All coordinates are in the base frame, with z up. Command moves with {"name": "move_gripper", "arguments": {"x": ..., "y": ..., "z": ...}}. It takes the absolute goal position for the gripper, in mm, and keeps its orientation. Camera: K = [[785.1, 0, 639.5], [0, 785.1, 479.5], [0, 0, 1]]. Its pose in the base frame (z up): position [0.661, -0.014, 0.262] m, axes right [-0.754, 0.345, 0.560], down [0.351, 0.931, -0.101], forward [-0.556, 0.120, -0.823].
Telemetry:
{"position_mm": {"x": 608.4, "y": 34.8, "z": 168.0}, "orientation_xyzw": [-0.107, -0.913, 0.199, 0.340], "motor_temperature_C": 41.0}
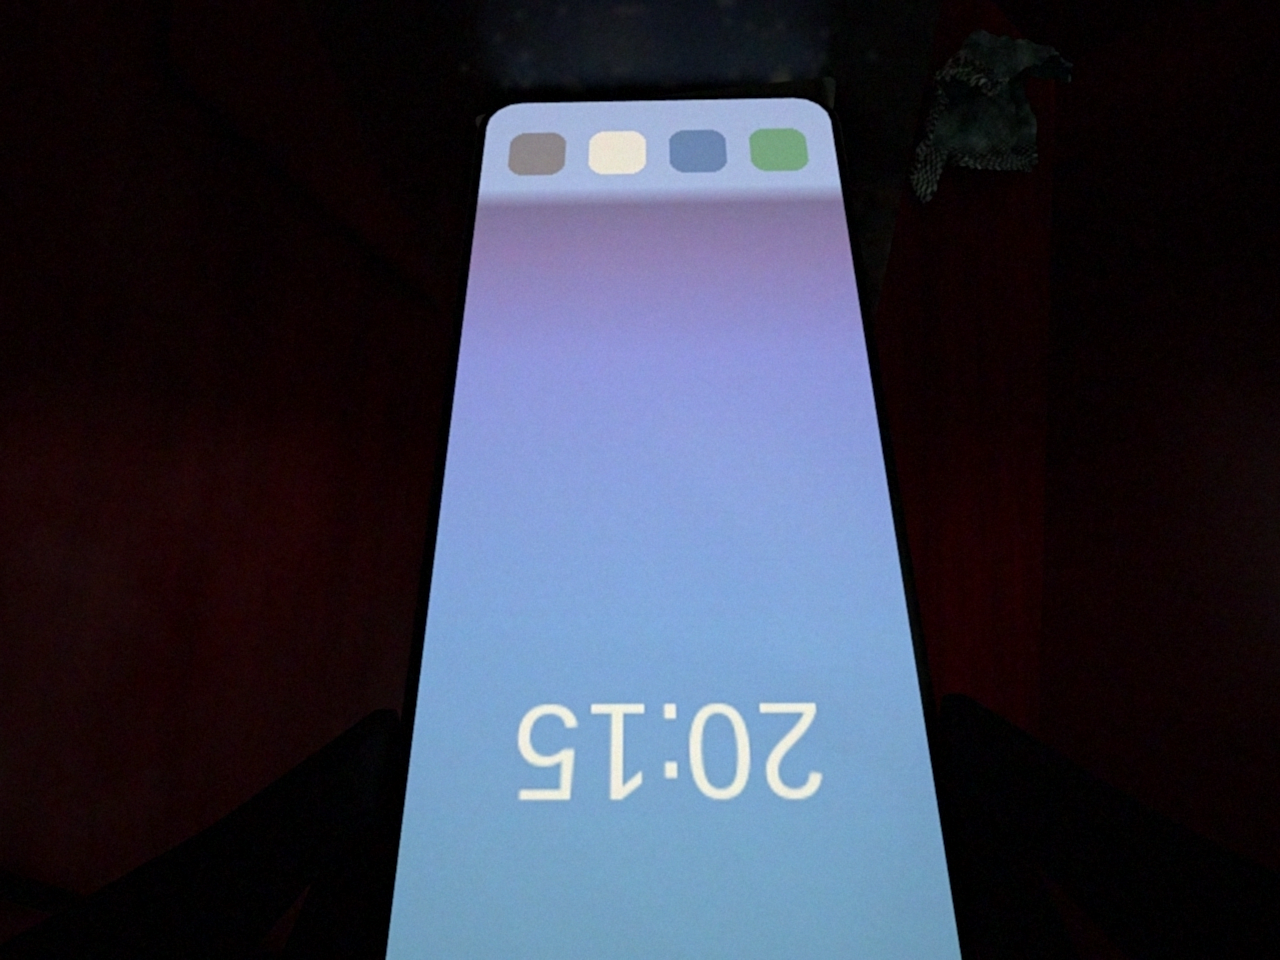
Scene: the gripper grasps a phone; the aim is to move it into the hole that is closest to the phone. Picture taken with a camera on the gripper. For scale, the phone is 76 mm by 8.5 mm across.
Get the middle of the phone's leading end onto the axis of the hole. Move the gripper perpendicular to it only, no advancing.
{"name": "move_gripper", "arguments": {"x": 608.3, "y": 35.9, "z": 165.7}}
